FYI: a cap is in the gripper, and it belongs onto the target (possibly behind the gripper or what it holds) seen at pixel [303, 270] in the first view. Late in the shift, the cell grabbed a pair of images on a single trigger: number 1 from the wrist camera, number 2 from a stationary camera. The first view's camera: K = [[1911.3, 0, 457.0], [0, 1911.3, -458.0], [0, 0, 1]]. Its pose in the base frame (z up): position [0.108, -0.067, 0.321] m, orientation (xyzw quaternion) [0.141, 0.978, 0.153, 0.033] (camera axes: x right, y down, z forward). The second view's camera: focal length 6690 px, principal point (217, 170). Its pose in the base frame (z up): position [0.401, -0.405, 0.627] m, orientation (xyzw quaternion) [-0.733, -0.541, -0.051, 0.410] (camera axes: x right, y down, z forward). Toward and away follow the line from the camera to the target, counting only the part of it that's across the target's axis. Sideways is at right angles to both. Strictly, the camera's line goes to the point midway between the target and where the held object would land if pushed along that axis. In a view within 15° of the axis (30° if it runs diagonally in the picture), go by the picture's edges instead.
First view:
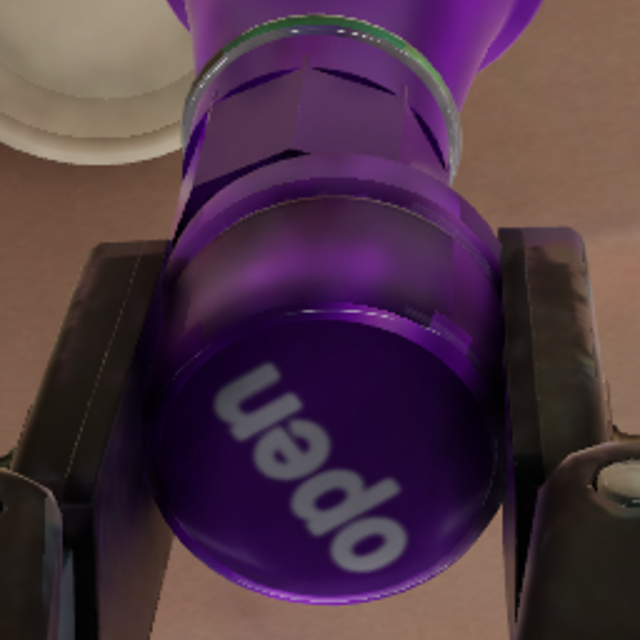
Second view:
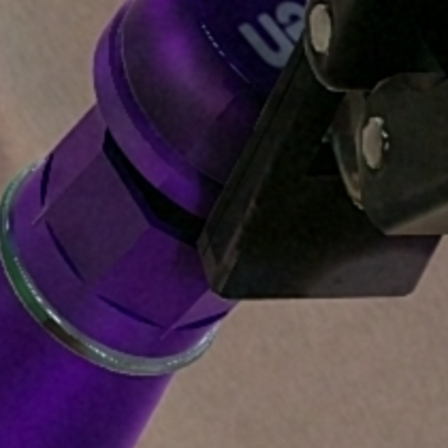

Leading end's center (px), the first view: (339, 308)
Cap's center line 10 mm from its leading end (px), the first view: (332, 392)
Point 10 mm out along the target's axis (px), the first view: (290, 355)
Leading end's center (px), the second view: (222, 115)
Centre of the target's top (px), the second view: (203, 164)
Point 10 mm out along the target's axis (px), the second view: (256, 108)
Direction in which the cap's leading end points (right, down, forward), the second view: [-0.48, 0.57, 0.67]
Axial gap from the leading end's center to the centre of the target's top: 4 mm
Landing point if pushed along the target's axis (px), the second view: (201, 137)
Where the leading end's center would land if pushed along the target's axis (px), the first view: (343, 275)
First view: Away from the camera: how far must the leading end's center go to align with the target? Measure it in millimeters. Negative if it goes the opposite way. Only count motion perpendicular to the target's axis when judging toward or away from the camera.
0
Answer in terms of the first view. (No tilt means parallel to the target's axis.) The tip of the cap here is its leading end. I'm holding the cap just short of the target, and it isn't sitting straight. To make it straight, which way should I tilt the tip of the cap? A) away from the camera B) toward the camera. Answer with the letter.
B
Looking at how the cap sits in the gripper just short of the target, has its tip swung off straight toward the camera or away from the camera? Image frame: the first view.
Its tip has swung 3° away from the camera.
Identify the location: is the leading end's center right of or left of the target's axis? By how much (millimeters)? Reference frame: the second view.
2 mm left
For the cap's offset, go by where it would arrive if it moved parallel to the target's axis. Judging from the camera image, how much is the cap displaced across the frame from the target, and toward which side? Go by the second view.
2 mm toward the left
